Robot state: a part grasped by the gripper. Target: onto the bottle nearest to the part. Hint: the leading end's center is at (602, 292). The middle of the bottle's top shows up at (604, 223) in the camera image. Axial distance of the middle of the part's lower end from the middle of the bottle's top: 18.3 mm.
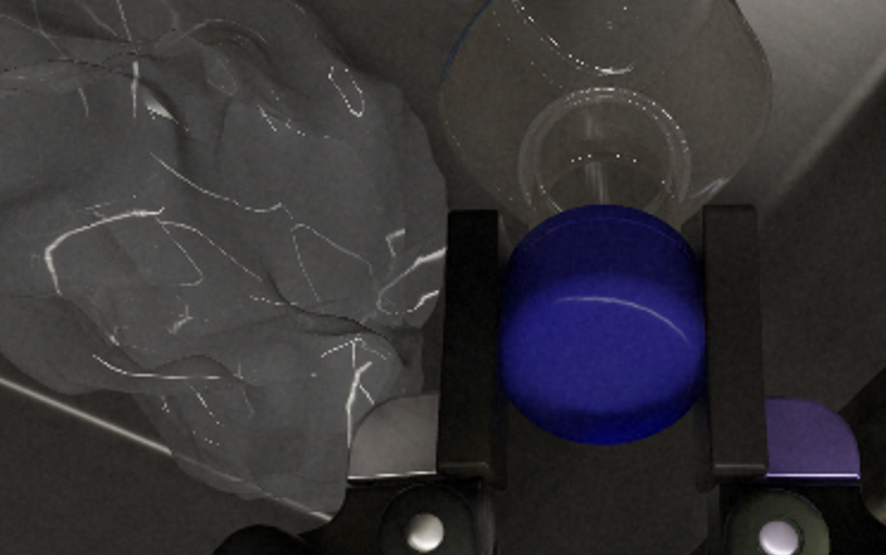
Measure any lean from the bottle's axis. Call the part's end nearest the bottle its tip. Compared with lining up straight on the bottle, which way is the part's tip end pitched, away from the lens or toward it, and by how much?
Toward the lens, 3°
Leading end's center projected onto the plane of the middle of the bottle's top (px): (602, 234)
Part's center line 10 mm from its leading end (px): (602, 332)
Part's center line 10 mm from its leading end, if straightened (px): (603, 329)
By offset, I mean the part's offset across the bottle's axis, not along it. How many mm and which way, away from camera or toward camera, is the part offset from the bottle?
2.1 mm away from the camera.
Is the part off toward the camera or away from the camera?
away from the camera
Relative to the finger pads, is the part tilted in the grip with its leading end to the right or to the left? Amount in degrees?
0°
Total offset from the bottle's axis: 2.2 mm
